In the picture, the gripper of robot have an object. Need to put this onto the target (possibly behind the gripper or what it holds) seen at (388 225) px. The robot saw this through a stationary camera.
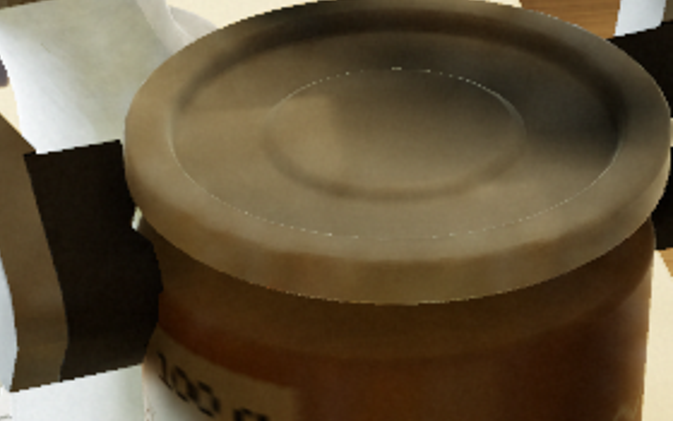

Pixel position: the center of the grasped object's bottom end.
(390, 156)
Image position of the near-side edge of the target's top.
(387, 364)
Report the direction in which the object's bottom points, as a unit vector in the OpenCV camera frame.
[0.11, 0.80, 0.59]
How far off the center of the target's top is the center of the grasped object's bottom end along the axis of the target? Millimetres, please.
7.4 mm
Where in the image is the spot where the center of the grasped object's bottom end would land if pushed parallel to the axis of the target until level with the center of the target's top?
(390, 226)
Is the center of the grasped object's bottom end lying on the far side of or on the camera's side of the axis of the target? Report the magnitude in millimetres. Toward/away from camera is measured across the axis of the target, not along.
0.1 mm to the camera's side
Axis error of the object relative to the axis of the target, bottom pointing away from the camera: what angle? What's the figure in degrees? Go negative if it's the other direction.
3
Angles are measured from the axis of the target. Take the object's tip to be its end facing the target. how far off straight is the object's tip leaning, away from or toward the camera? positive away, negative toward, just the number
+3°
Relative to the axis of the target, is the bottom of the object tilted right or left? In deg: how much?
1 degree left
